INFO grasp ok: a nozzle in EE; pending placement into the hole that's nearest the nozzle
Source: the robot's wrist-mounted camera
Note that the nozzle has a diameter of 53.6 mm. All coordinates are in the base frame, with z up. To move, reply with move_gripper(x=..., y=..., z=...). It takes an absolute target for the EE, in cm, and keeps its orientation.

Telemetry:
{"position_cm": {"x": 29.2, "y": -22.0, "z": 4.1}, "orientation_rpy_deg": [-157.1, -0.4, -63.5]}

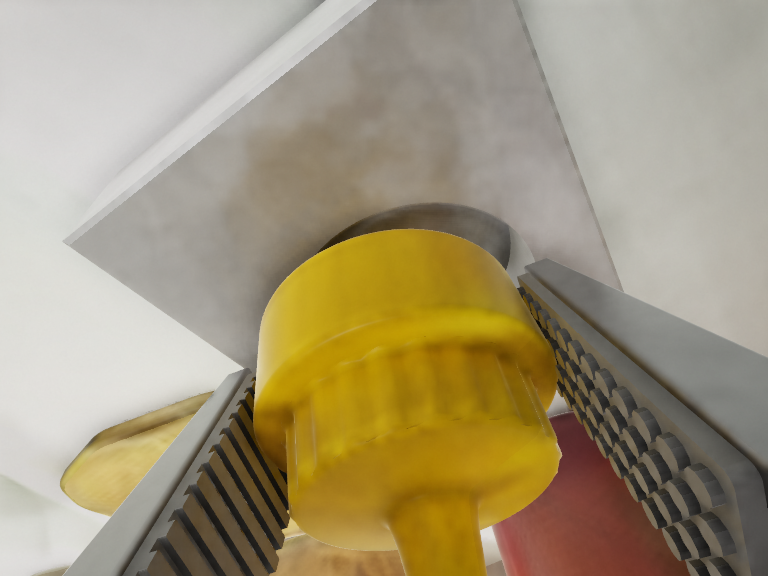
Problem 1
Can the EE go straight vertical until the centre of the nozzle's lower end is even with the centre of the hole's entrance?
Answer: move_gripper(x=29.2, y=-22.0, z=3.6)

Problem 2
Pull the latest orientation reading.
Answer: [-157.1, -0.4, -63.5]
